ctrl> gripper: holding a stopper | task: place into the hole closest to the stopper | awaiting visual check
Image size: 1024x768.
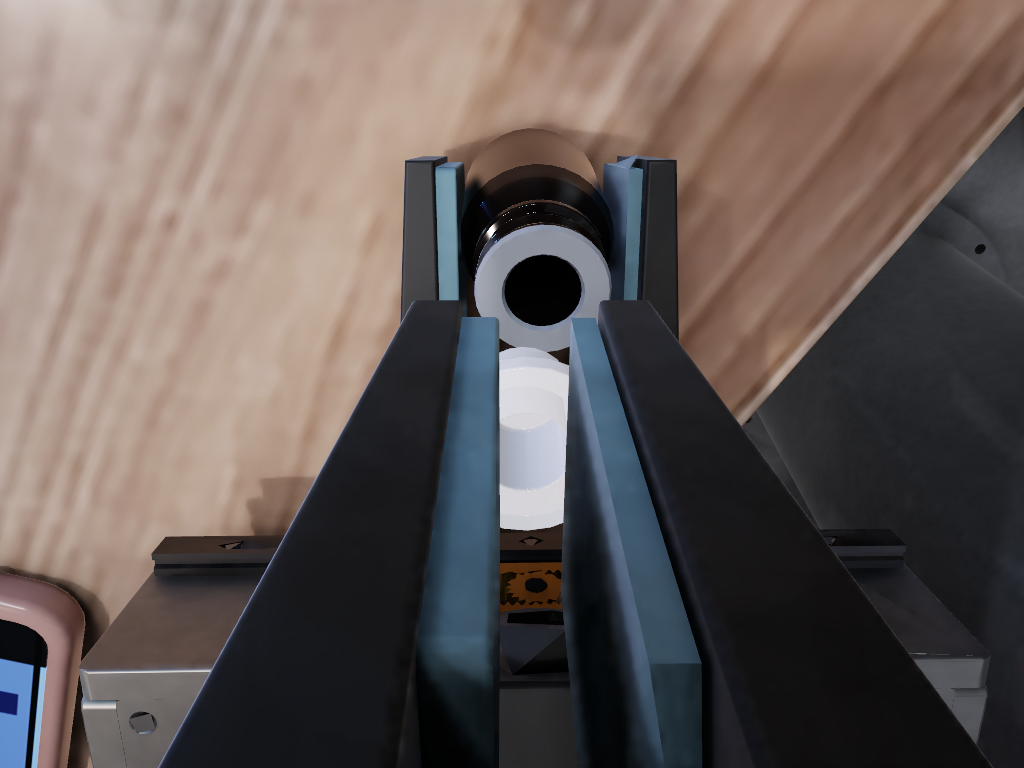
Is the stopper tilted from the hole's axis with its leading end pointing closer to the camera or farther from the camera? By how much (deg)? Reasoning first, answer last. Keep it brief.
If it were straight, the stopper would be seen about 31° from end-on
It's seen about 27° from end-on
Its tail end leans 31 - 27 = 4° closer to the camera, so its leading end points farther from the camera
Answer: Farther, 4°
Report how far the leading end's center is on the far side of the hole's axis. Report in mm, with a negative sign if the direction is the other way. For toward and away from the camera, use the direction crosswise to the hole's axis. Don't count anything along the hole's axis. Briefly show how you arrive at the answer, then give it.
Leading end at (522, 390), hole at (543, 293)
Gap along the axis ≈ 30.6 mm
Pushed straight in, it lands at (515, 275)
Its miss has a component of 20.7 px closer to the camera
Scale that way ≈ 6.72 px/mm
Offset = 20.7 / 6.72 = 3.1 mm
Answer: -3.1
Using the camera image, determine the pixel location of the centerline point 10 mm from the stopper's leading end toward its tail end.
(525, 439)
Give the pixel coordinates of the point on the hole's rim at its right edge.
(582, 289)
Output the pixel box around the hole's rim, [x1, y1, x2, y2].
[503, 256, 582, 329]
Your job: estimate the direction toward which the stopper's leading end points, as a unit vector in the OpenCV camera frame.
[-0.01, -0.44, 0.90]
